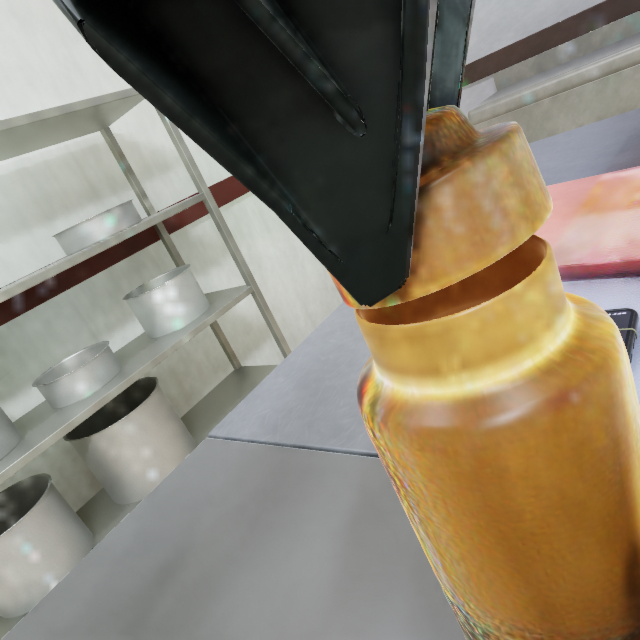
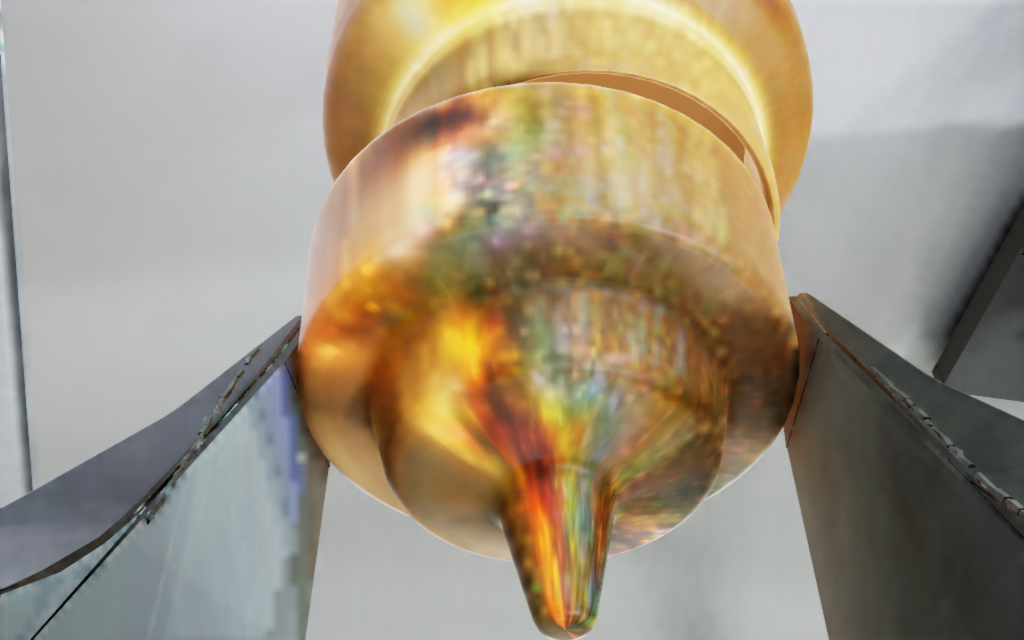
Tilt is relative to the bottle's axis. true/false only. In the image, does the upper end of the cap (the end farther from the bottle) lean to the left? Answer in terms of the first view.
true

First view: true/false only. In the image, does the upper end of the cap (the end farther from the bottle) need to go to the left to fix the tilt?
false

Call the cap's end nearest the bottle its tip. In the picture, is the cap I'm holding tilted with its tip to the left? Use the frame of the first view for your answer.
No

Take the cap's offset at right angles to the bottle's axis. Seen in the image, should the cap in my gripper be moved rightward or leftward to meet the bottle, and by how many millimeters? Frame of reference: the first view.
Leftward, 1 mm

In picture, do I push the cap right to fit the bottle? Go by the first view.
No

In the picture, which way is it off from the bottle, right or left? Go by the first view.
right

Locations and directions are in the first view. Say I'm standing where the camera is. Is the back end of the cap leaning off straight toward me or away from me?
Away

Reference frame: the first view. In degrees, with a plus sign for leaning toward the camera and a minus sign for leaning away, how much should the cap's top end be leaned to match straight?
+2°

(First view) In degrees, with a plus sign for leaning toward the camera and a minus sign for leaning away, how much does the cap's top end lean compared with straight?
-2°

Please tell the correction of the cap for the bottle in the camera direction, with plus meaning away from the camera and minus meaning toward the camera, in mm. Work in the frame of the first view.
-5 mm
